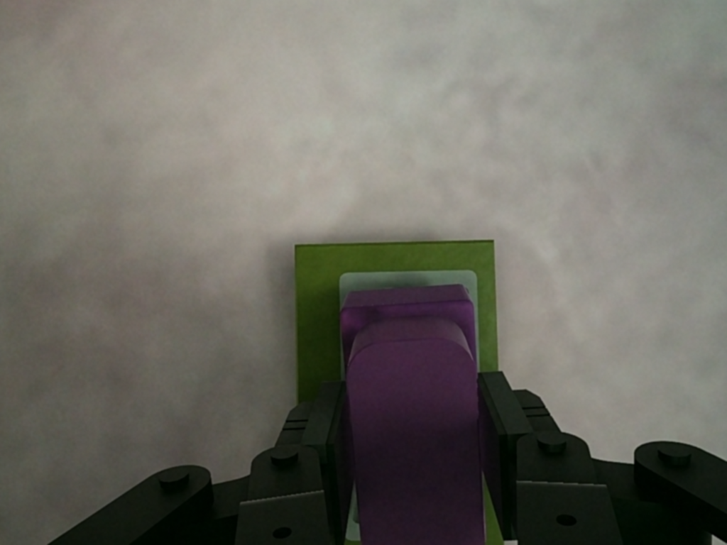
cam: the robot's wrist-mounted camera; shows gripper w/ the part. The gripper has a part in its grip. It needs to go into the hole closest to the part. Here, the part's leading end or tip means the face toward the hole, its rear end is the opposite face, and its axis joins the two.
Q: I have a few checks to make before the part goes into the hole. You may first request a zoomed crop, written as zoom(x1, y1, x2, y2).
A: zoom(110, 105, 550, 545)
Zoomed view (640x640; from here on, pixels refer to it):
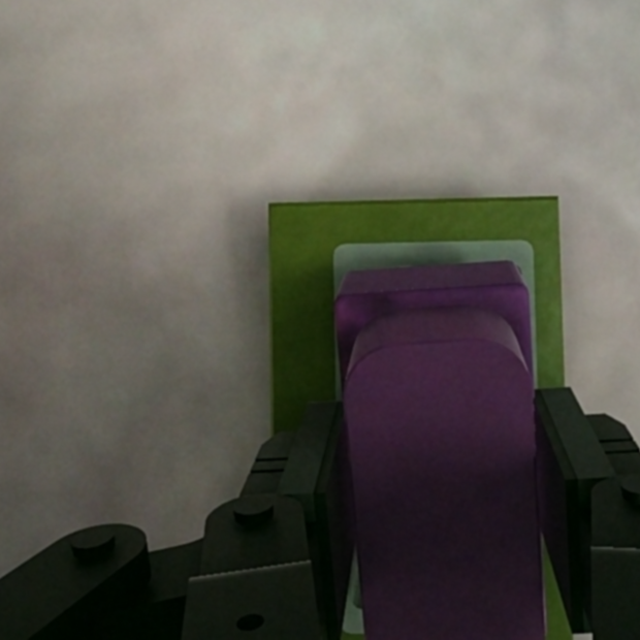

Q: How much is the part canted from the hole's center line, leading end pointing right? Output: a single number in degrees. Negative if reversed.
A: 0

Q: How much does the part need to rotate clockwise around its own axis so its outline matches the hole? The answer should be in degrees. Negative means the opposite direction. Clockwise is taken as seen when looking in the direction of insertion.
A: 3

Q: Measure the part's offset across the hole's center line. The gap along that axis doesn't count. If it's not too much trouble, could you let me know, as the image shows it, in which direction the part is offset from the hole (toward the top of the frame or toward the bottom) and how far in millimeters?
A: Toward the top of the frame, 2.2 mm

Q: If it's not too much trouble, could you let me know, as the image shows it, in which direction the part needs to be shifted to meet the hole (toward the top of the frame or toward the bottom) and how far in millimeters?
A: Toward the bottom of the frame, 2.2 mm

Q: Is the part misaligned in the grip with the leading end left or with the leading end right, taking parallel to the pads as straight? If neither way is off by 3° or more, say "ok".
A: ok

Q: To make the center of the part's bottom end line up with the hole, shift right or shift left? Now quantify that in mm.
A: left, 0.4 mm

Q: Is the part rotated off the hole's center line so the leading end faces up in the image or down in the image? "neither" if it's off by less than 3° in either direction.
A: up

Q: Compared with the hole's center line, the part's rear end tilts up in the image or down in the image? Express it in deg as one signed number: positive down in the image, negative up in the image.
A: 15
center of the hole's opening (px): (437, 434)
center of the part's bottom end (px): (440, 432)
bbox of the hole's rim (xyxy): [345, 263, 531, 609]
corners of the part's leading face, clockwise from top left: (342, 271), (517, 259), (534, 584), (370, 591)
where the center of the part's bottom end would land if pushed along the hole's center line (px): (439, 423)
